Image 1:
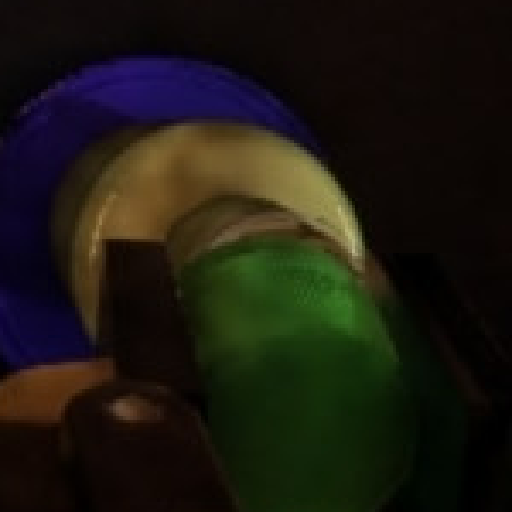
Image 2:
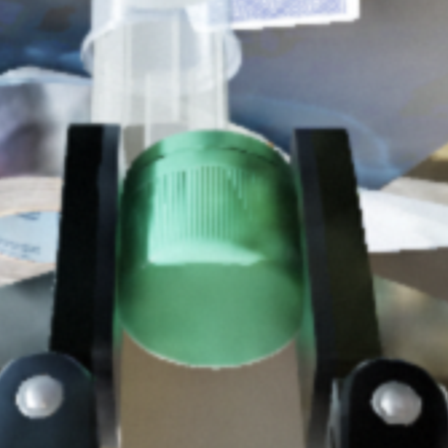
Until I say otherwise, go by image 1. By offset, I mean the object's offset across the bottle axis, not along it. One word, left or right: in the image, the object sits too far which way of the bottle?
left

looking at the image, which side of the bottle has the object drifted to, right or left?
left

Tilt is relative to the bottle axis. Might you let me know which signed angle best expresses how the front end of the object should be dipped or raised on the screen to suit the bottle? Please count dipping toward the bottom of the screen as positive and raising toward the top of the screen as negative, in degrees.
+22°

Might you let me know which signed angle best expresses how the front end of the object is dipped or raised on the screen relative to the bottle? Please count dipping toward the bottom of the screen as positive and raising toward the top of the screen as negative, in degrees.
-22°
